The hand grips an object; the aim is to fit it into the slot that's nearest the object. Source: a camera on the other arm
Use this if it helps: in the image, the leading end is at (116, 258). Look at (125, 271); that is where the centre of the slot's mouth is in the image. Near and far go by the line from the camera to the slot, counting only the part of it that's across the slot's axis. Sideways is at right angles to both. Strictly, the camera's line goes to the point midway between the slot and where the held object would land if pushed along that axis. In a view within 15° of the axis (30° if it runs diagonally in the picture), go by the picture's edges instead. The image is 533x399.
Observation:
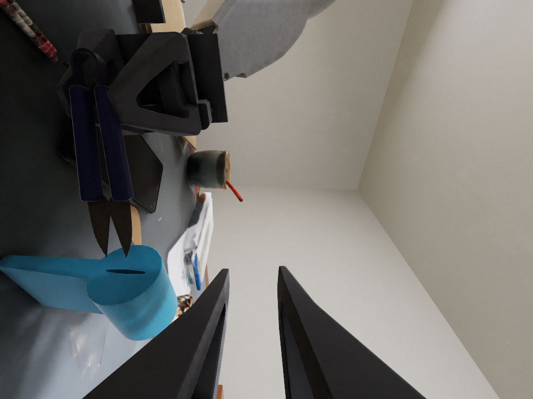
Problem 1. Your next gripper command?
Tilt the object's rear end 18° left and 24° towards the camera, pivoting on its leading end. Shift the object 0.6 mm away from the camera. Then slide it straight in.
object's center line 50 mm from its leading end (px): (103, 165)
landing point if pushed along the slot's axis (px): (125, 272)
